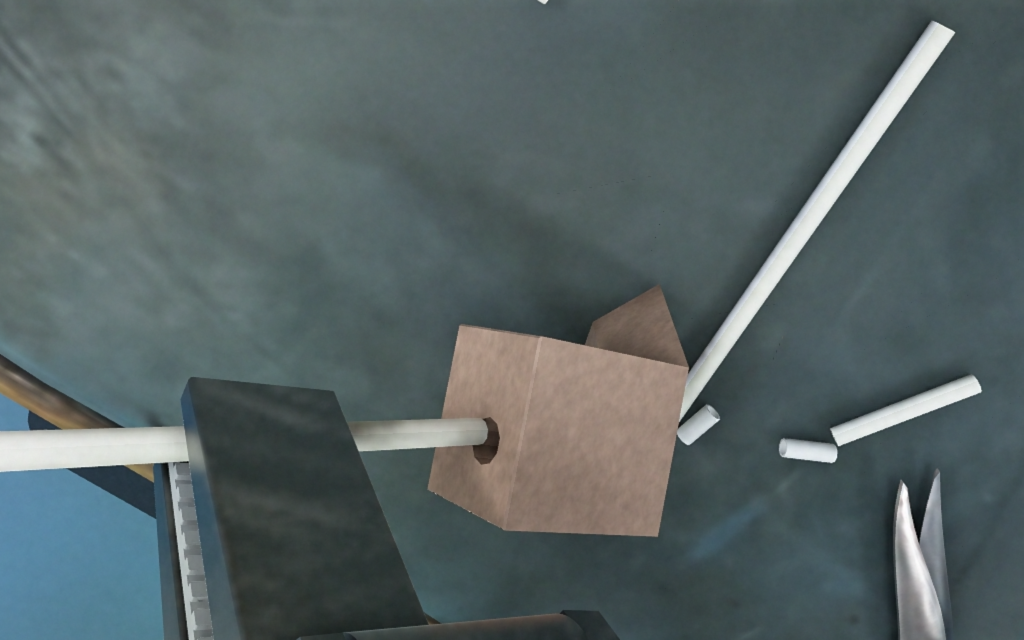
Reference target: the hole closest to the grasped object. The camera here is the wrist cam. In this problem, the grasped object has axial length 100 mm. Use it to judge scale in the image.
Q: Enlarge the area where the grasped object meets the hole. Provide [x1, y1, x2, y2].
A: [340, 330, 520, 510]
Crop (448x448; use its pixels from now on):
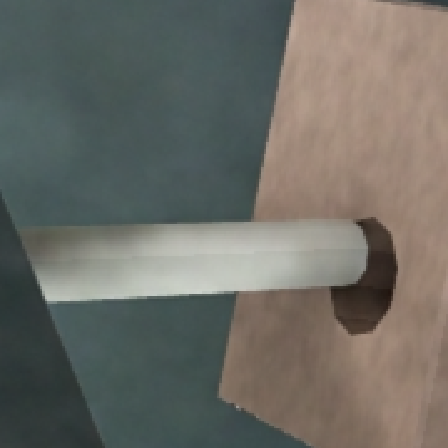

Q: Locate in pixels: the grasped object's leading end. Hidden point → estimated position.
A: (346, 252)

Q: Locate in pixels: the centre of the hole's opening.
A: (362, 275)

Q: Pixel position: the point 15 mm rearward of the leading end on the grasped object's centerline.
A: (192, 258)

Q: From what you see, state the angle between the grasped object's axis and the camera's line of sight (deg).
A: 50

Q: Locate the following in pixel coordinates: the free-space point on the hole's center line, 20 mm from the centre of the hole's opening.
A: (137, 250)

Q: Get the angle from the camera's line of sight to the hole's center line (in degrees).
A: 56

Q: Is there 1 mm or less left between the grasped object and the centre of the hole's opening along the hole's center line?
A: Yes

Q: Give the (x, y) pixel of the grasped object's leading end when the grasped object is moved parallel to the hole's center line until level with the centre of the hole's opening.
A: (353, 252)

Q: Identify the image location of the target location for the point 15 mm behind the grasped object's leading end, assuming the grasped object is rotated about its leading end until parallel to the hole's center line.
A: (181, 231)

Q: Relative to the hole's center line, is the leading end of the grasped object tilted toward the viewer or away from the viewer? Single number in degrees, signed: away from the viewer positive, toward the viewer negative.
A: 7

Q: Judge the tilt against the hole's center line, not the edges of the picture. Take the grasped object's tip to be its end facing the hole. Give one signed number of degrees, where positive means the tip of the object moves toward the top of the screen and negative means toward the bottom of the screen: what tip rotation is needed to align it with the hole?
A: -7

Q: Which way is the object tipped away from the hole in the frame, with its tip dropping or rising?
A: rising

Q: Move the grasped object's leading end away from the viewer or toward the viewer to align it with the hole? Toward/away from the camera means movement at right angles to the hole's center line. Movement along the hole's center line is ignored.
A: Toward

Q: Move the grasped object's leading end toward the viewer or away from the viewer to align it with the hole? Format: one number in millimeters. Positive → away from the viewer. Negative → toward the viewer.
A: -1.7

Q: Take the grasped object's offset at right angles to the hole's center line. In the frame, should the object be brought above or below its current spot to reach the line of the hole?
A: Below

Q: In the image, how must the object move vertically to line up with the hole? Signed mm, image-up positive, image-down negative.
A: -1.7 mm

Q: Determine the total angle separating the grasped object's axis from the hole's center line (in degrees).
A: 10
